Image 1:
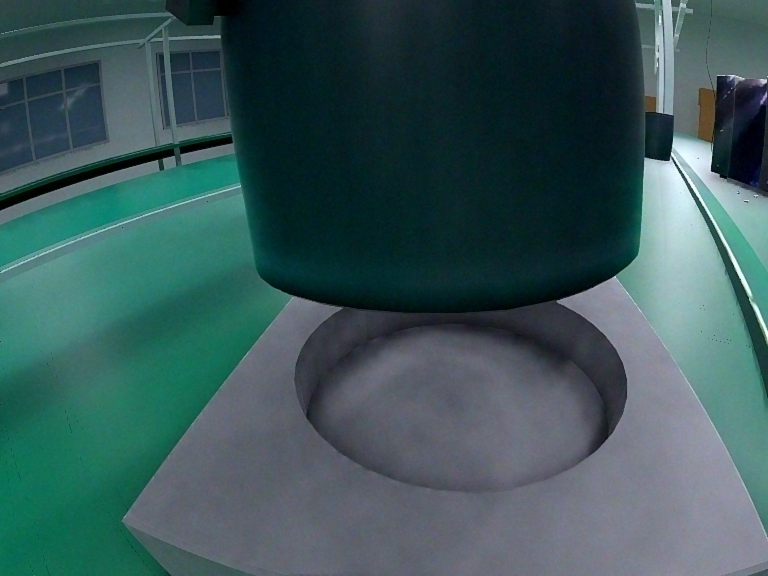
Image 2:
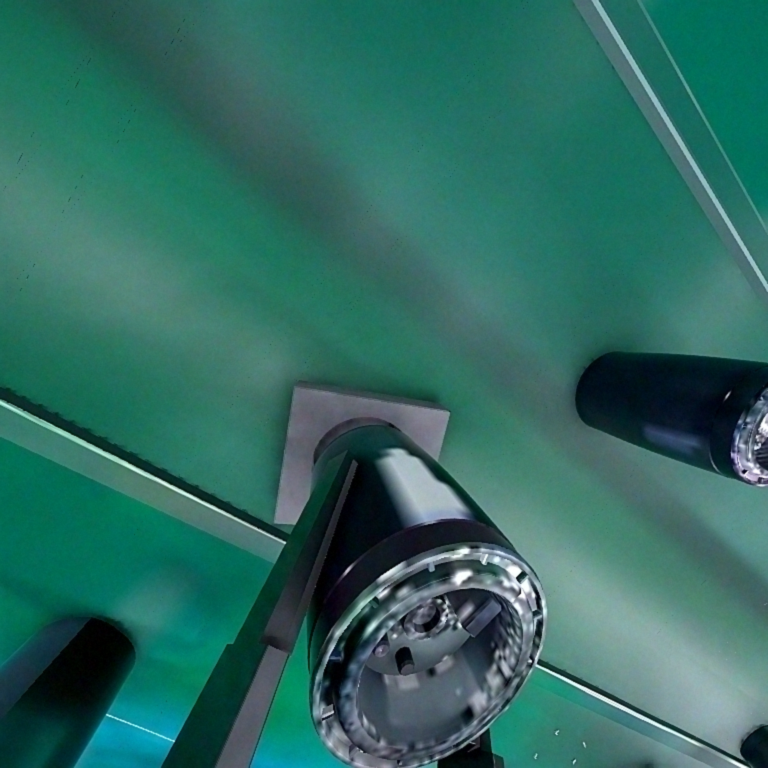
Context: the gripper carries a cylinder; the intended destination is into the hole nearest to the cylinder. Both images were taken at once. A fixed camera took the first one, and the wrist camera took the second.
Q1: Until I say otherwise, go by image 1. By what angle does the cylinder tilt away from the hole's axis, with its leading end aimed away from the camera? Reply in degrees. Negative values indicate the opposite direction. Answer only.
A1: -5

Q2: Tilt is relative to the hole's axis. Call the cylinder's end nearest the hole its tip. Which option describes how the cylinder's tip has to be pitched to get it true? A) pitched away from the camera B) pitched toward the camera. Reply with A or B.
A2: A

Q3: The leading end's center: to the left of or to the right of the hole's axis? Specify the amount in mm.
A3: 4.0 mm left

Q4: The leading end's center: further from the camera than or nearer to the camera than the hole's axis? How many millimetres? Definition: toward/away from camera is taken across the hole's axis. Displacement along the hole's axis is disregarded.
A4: 1.3 mm further

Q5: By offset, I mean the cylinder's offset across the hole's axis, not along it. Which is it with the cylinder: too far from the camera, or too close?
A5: Too far from the camera, 1.3 mm.

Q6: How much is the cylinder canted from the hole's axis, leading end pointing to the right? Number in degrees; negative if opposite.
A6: 3
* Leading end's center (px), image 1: (446, 238)
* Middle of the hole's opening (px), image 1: (463, 352)
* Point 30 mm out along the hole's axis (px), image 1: (469, 211)
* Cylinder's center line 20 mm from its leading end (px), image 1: (439, 130)
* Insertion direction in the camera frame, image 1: [0.05, 0.90, 0.43]
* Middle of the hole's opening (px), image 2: (363, 465)
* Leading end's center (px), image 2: (370, 480)
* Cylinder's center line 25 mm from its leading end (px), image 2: (380, 505)
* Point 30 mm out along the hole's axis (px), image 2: (368, 491)
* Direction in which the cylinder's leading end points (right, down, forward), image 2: [-0.25, -0.15, 0.95]
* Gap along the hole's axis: 24.3 mm
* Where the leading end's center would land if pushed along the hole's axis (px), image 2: (366, 460)
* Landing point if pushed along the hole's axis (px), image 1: (444, 348)
